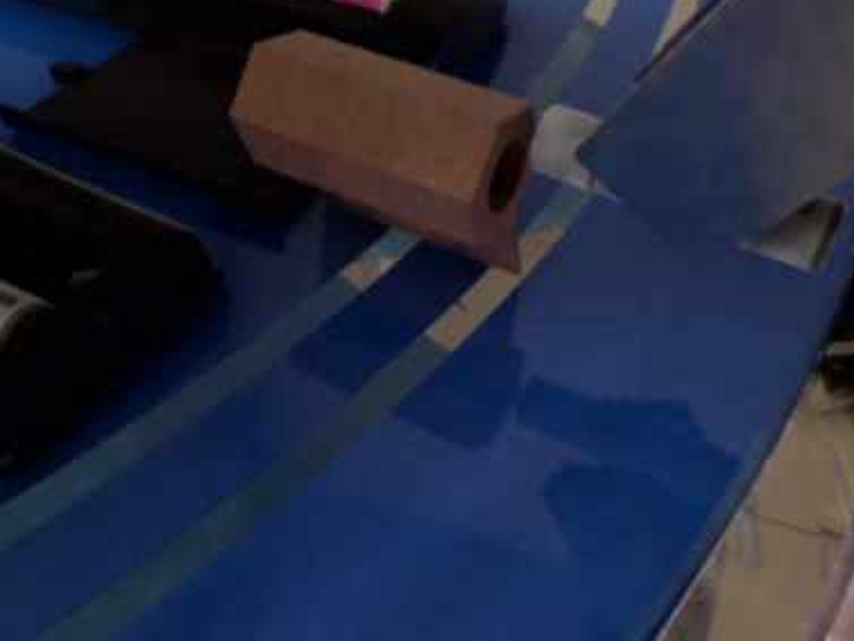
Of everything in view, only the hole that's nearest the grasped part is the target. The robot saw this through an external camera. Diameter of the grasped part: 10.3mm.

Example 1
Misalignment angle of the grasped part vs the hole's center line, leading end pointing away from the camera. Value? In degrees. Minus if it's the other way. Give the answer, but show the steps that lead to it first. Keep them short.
If it were straight, the grasped part would be seen about 71° from end-on
It's seen about 72° from end-on
Its rear end leans 72 - 71 = 1° away from the camera, so its leading end points towards the camera
Answer: -1
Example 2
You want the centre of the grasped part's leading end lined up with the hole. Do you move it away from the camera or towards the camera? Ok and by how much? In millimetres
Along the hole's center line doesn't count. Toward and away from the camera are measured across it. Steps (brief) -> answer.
Leading end at (537, 134), hole at (507, 176)
Gap along the axis ≈ 1.9 mm
Pushed straight in, it lands at (526, 131)
Its miss has a component of 3.7 px away from the camera
Scale that way ≈ 2.32 px/mm
Offset = 3.7 / 2.32 = 1.6 mm
Answer: 1.6 mm towards
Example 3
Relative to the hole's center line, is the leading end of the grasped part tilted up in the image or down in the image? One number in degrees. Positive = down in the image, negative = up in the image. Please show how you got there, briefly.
Leading end at (537, 134)
30 mm back along its center line: (730, 202)
If it were straight, that would be at (732, 198)
The difference has a component of 4.3 px down in the image
At about 7.32 px/mm, that's 4.3 / 7.32 = 0.6 mm
Its rear end leans asin(0.6 / 30) = 1° that way, so its leading end points up in the image
Answer: -1
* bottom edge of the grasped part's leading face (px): (525, 167)
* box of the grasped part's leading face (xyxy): [521, 101, 552, 167]
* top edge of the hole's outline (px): (519, 138)
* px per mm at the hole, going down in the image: 6.7
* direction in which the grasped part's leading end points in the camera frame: [-0.89, -0.36, 0.29]
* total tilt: 2 degrees
